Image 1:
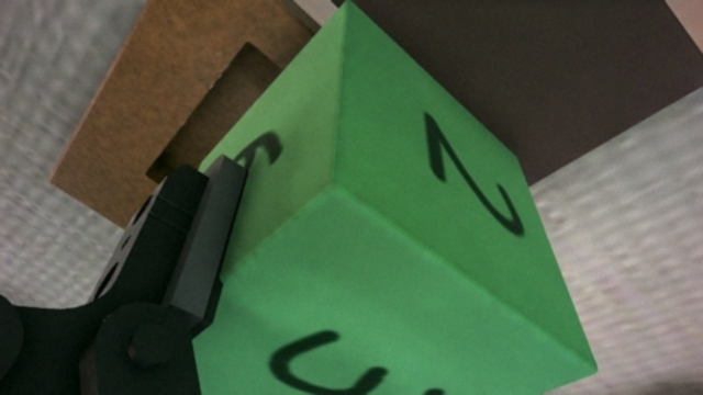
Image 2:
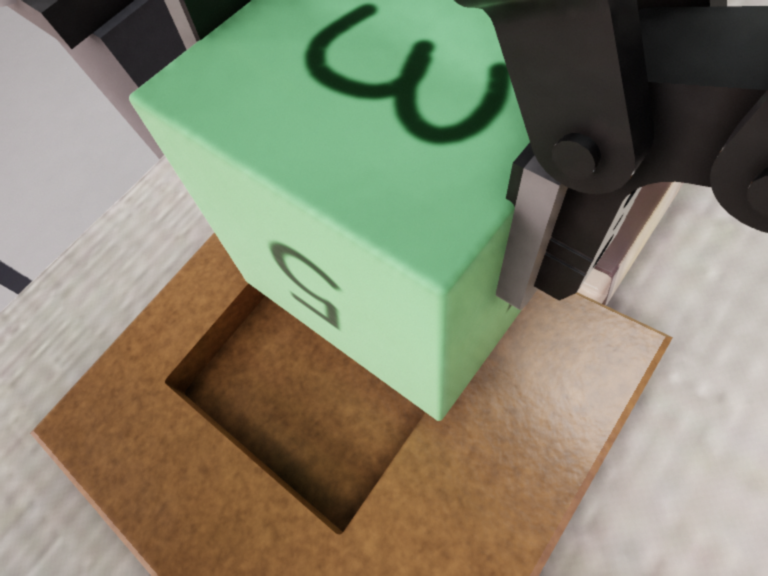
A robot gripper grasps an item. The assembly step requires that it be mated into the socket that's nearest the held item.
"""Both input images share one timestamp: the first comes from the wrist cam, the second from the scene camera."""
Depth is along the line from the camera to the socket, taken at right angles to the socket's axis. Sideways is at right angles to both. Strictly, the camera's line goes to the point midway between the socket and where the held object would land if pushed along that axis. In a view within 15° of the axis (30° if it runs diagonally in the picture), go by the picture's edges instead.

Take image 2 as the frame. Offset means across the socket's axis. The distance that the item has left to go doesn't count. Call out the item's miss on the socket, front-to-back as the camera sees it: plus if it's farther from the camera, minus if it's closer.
+6 mm
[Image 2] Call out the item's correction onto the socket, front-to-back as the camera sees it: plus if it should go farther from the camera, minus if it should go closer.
-6 mm
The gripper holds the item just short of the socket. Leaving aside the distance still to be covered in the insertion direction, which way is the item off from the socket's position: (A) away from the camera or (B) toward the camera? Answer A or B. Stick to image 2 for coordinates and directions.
A
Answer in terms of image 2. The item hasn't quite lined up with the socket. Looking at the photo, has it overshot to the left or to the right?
It has overshot to the right.
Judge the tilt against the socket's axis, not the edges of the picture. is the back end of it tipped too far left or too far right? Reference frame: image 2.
right
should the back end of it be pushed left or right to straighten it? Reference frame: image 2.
left
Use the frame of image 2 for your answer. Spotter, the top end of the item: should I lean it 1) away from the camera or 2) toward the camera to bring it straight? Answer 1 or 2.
1
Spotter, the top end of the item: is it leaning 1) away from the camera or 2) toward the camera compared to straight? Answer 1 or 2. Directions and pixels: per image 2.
2
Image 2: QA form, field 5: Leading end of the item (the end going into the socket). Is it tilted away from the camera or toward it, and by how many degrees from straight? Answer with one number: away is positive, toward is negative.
4°
